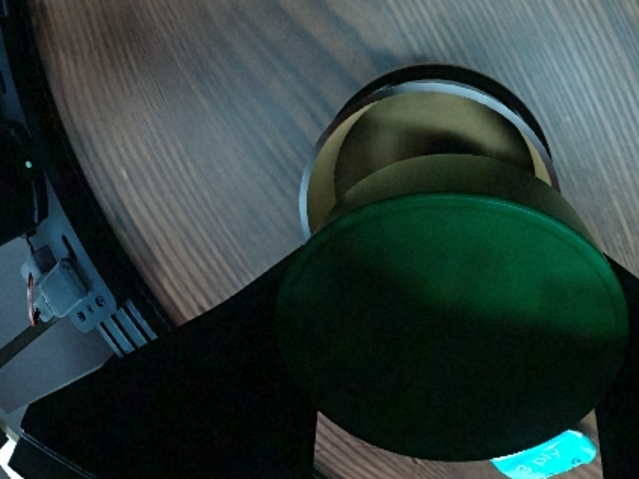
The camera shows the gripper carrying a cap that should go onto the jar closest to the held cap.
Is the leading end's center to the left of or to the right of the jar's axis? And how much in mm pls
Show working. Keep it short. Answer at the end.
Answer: Leading end at (453, 297), jar at (427, 220)
Gap along the axis ≈ 2.5 mm
Pushed straight on, it lands at (453, 292)
Its miss has a component of 31.3 px right
Scale that way ≈ 4.44 px/mm
Offset = 31.3 / 4.44 = 7.0 mm
Answer: right, 7.0 mm
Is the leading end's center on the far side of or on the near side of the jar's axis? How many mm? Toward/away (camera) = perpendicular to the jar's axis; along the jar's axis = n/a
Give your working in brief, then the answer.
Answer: Leading end at (453, 297), jar at (427, 220)
Gap along the axis ≈ 2.5 mm
Pushed straight on, it lands at (453, 292)
Its miss has a component of 69.2 px to the far side
Scale that way ≈ 3.9 px/mm
Offset = 69.2 / 3.9 = 17.7 mm
Answer: far side, 17.7 mm
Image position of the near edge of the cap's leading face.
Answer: (467, 154)
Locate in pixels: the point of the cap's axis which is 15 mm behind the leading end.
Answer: (451, 338)
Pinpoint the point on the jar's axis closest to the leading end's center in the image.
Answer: (427, 225)
